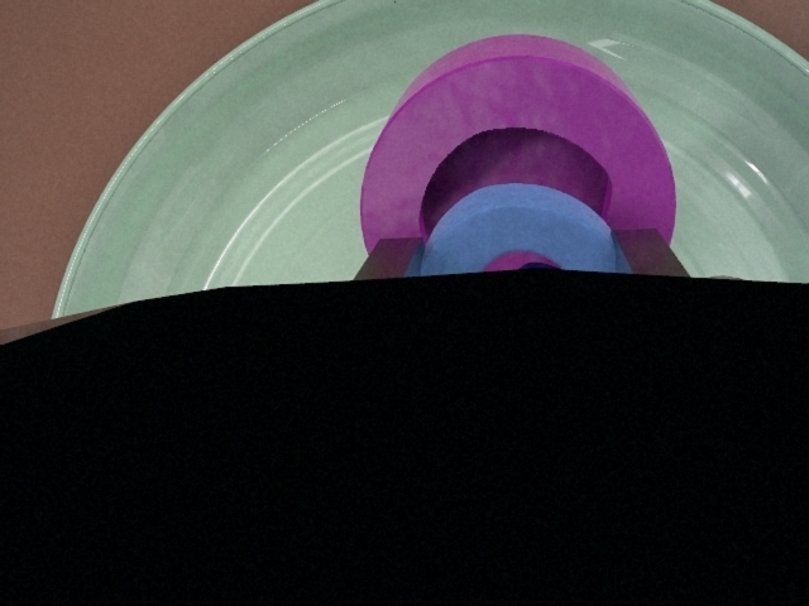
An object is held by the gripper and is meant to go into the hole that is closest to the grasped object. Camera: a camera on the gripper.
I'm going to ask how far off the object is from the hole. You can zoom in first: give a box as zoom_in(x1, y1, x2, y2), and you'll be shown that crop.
zoom_in(280, 60, 680, 460)
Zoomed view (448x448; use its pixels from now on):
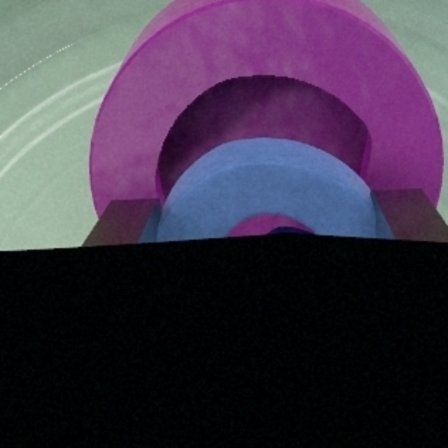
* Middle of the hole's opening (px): (263, 175)
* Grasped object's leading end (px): (265, 235)
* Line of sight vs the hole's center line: 18.0 deg
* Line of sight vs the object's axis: 21.0 deg
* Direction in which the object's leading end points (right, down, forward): [0.10, -0.39, 0.92]
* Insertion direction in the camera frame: [0.10, -0.39, 0.91]
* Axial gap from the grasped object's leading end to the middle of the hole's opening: 10.4 mm
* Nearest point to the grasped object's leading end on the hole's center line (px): (263, 197)
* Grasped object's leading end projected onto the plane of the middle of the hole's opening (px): (264, 211)

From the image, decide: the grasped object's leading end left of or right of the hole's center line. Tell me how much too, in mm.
Right, 0.1 mm

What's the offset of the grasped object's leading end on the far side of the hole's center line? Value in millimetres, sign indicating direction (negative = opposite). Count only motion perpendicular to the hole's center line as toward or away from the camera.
+6.0

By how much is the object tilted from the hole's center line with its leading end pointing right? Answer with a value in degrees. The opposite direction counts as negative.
+0.1
